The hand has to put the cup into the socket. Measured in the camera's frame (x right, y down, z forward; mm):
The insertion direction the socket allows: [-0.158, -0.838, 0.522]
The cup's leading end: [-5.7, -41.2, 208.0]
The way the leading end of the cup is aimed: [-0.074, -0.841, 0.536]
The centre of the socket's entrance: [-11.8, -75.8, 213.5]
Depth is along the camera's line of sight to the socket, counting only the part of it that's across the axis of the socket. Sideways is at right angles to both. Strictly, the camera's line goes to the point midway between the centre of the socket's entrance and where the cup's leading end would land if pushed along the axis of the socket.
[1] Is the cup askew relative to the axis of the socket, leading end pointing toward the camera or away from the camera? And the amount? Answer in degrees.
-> Away, 1°
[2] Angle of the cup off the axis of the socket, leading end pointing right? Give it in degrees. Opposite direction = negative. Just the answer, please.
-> +5
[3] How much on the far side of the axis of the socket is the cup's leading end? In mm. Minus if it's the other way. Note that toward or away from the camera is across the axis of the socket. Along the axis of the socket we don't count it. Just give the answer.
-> +14
